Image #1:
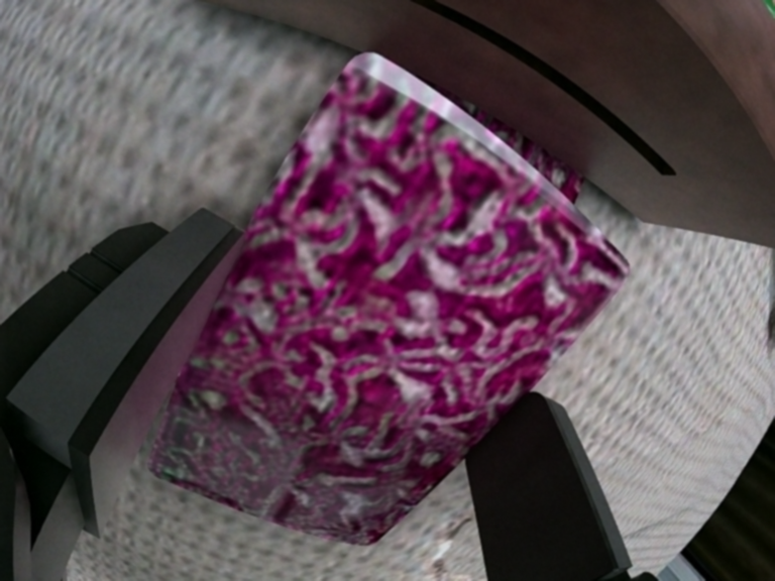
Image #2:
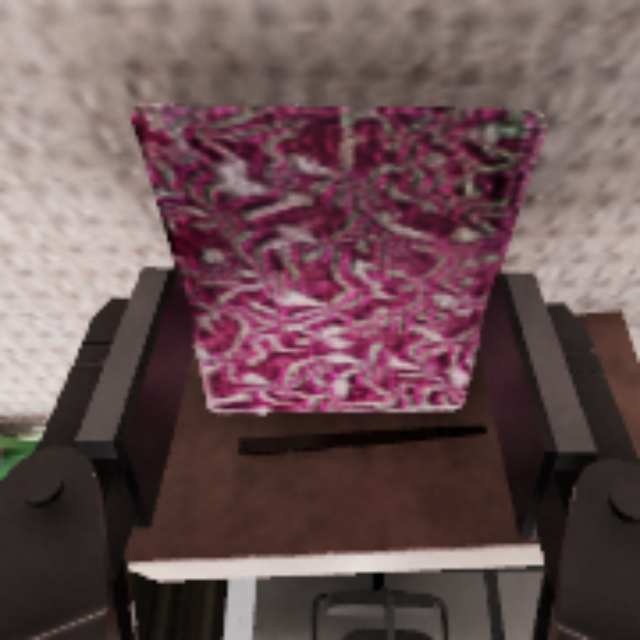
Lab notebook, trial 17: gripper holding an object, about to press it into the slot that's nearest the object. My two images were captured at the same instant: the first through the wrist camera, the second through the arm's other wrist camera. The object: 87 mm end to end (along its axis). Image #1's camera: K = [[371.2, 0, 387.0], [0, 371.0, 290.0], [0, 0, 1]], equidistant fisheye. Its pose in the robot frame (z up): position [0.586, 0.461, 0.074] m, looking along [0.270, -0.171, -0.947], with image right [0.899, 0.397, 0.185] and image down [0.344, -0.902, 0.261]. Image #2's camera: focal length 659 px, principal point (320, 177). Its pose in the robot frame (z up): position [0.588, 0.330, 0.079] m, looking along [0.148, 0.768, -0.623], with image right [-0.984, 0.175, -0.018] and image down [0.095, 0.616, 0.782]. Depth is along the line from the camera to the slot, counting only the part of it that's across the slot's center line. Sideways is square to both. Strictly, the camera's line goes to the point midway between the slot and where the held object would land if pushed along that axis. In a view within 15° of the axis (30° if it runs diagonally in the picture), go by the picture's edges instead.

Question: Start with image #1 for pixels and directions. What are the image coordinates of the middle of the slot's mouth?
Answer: (550, 72)

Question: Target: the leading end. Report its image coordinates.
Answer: (530, 165)

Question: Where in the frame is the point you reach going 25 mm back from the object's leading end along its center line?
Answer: (432, 304)

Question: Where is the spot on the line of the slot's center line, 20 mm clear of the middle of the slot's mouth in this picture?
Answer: (502, 193)

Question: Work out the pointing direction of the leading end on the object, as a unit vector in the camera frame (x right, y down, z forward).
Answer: [0.55, -0.80, -0.24]

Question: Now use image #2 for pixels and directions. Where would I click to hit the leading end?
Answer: (335, 411)

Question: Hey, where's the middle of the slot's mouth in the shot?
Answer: (359, 440)

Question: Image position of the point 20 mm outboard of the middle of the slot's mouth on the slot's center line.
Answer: (347, 412)

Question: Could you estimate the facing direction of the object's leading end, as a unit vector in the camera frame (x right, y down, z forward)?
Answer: [0.02, 0.72, 0.70]

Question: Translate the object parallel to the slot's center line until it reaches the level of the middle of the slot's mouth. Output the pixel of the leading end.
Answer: (344, 430)

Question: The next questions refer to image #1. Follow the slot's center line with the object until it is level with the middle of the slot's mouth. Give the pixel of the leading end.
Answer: (559, 89)

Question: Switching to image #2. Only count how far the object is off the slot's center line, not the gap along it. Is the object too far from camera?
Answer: Yes

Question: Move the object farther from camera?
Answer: No

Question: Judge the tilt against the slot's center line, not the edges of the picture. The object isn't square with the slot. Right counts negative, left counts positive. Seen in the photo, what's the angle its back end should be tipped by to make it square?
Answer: 11°

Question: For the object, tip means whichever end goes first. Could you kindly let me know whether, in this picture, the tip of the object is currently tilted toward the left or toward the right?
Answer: The tip is tilted toward the left.

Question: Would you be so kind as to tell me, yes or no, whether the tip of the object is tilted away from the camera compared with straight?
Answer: No

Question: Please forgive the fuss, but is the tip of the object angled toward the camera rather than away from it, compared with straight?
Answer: Yes

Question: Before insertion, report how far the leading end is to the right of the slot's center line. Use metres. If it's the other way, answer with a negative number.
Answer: -0.0023

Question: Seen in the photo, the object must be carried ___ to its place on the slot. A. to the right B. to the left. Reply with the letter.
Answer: A
